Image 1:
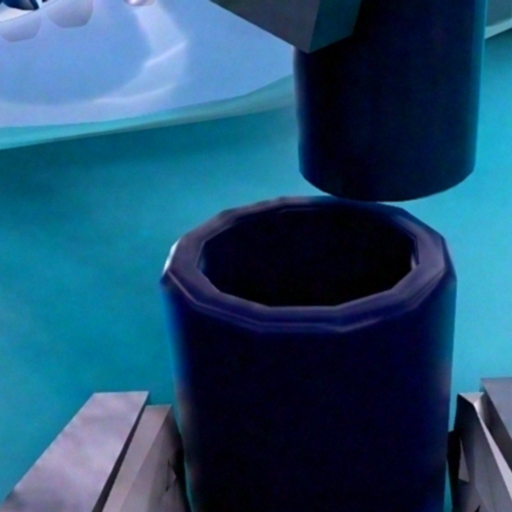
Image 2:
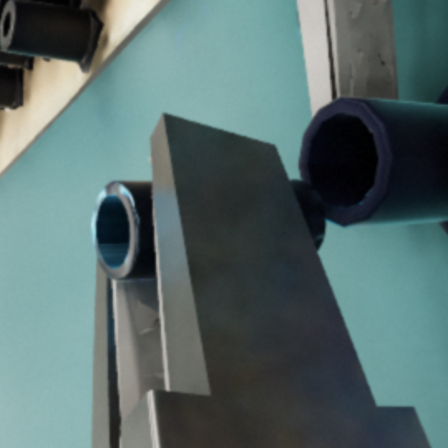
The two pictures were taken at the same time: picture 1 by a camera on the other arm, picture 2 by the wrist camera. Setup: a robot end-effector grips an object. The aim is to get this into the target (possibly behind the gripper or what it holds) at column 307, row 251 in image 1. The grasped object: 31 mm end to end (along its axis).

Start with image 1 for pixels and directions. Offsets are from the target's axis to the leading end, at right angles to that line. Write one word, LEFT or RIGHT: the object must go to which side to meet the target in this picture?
LEFT
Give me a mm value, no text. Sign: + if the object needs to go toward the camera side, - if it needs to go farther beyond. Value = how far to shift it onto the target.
10
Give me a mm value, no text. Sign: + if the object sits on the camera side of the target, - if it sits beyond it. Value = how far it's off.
-10
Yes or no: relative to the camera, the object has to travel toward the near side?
Yes
